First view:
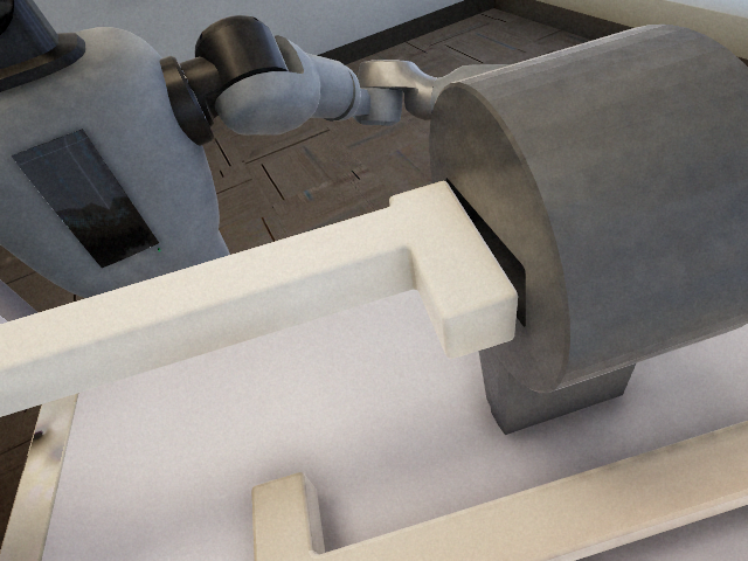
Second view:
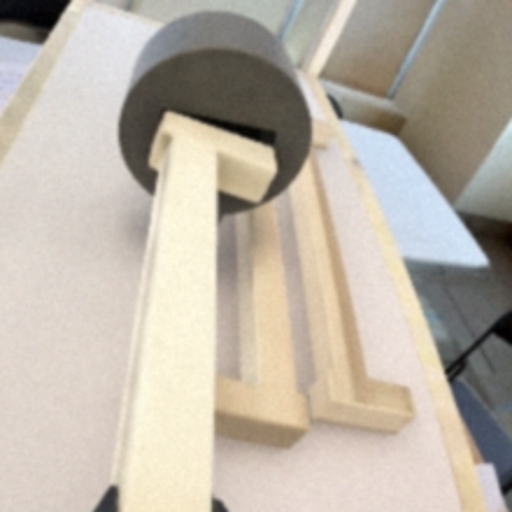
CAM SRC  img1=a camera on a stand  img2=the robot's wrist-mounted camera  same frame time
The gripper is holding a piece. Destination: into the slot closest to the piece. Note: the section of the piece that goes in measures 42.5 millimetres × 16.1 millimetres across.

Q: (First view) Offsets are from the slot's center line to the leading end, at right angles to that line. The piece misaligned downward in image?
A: Yes
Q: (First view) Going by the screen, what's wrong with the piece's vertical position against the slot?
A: It's low
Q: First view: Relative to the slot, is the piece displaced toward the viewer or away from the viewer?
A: Away from the viewer
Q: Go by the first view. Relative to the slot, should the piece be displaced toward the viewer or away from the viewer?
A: Toward the viewer
